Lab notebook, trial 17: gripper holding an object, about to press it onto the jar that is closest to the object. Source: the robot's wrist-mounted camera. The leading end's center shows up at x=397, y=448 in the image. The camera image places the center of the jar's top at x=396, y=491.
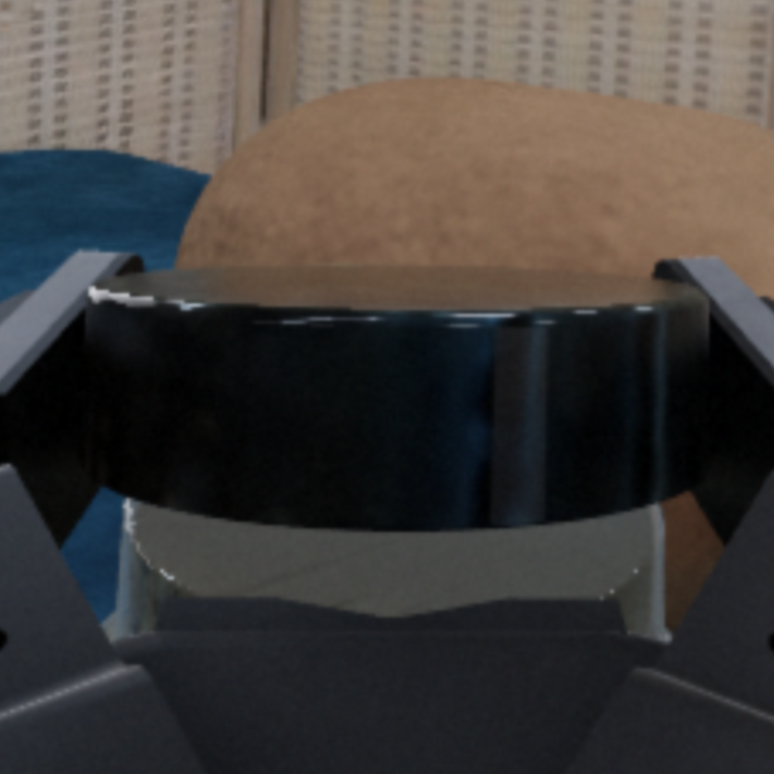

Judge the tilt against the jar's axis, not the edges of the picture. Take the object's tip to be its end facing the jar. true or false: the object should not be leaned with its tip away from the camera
false
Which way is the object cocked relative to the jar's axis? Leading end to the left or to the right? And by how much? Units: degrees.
1.3° right
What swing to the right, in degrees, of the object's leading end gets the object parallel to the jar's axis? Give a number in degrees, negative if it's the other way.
-1.3
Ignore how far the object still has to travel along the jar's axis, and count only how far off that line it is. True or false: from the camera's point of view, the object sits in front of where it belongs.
True
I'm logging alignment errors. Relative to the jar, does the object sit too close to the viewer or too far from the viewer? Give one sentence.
It sits too close to the viewer.
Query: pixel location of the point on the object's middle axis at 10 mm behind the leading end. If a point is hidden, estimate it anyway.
x=398, y=351
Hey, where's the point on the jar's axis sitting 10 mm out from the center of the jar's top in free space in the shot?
x=399, y=401
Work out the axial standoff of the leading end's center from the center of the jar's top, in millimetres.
6.0
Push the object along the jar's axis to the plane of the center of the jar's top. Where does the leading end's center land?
x=394, y=504
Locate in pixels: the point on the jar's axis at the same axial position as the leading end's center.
x=398, y=437
